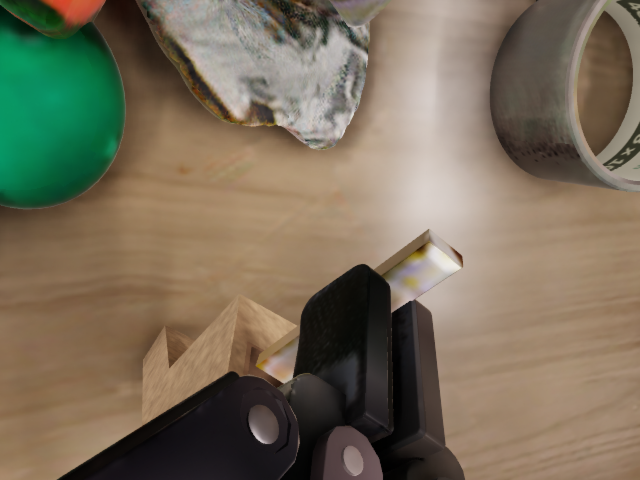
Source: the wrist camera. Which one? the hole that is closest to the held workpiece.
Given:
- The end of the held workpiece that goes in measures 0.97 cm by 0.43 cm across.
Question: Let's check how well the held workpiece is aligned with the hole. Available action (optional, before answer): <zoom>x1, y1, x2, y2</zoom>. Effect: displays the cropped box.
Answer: <zoom>210, 300, 340, 430</zoom>
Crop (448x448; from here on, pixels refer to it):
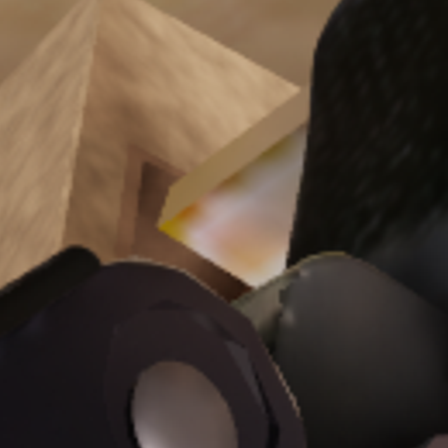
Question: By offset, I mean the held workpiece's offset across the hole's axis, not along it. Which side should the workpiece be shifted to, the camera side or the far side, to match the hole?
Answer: The far side, 4.6 mm.
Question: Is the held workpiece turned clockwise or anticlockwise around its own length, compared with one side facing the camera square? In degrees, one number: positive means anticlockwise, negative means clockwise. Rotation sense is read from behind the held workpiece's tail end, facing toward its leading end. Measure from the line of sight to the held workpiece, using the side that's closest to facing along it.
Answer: 28
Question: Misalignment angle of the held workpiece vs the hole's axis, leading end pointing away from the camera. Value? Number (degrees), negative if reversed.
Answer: 3
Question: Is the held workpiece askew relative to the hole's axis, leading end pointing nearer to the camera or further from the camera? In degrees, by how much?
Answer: 3° further
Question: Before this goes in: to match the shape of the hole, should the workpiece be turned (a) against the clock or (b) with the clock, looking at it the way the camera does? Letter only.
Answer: a
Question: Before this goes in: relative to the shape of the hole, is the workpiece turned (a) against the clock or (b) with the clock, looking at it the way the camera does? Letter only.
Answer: b
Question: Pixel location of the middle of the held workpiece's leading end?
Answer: (211, 242)
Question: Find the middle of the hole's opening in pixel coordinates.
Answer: (219, 249)
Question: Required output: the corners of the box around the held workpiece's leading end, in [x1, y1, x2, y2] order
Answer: [155, 186, 265, 299]
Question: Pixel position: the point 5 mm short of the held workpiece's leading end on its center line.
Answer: (253, 212)
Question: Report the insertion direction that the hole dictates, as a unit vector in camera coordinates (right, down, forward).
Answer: [-0.62, 0.64, 0.45]
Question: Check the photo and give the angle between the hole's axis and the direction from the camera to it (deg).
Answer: 50
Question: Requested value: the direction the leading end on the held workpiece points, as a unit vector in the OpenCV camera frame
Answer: [-0.65, 0.56, 0.51]
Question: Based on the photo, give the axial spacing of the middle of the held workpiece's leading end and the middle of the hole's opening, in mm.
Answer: 3.7
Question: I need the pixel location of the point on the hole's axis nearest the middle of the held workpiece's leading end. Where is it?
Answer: (247, 223)
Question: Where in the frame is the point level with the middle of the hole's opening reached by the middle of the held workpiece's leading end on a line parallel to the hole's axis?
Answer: (183, 268)
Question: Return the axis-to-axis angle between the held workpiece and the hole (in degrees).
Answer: 6
